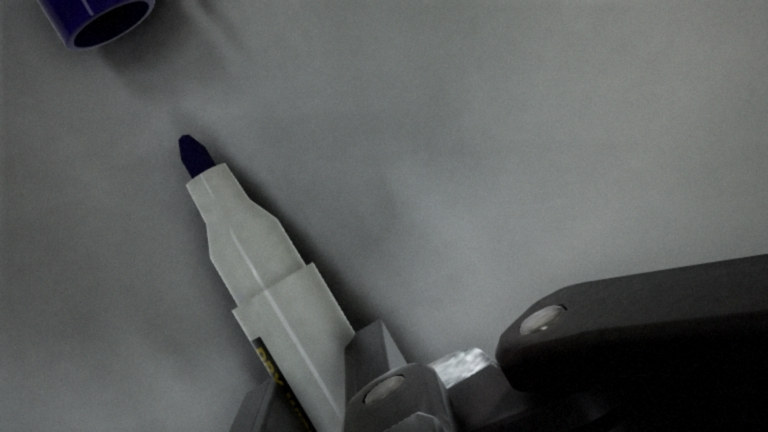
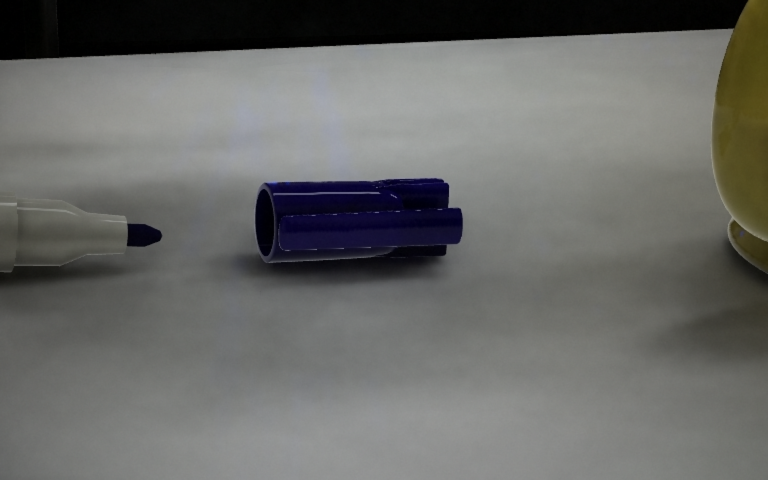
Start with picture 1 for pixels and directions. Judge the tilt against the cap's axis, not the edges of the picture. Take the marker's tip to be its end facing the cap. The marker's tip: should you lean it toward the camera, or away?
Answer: toward
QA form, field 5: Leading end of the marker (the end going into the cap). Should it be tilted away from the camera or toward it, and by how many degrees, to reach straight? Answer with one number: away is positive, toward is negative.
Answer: -3.4°
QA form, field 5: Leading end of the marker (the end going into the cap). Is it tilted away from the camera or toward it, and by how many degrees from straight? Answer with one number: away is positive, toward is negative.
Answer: 3.4°
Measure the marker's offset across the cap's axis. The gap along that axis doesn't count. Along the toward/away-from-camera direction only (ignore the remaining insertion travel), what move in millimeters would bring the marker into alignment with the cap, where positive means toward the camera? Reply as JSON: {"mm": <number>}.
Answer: {"mm": 2.1}
